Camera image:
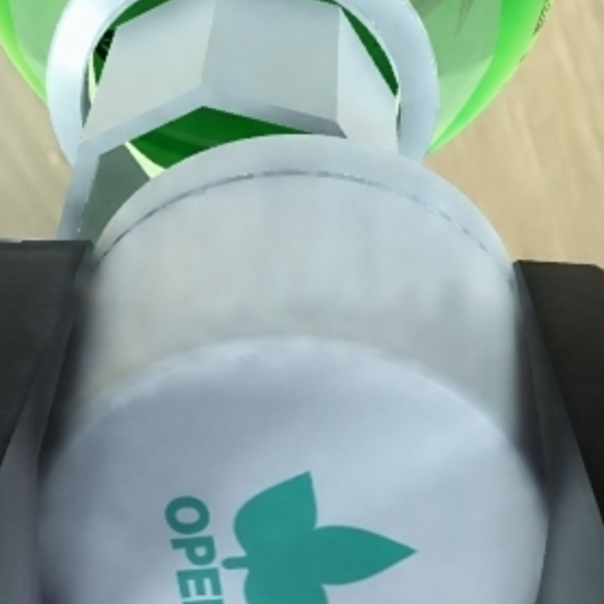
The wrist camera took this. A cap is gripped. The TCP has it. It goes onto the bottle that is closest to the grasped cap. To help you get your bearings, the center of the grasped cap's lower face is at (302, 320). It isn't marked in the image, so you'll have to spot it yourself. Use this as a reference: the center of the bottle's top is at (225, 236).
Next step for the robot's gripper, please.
Move the cap 6 mm left and 2 mm toward the camera. Then push it straight on.
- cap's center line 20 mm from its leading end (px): (289, 549)
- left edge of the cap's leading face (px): (80, 302)
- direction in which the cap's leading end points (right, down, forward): [-0.03, -0.46, 0.89]
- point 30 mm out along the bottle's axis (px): (177, 582)
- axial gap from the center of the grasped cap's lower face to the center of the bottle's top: 6 mm
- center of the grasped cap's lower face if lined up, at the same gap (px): (217, 293)
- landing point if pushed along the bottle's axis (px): (305, 263)
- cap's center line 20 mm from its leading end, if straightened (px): (290, 555)
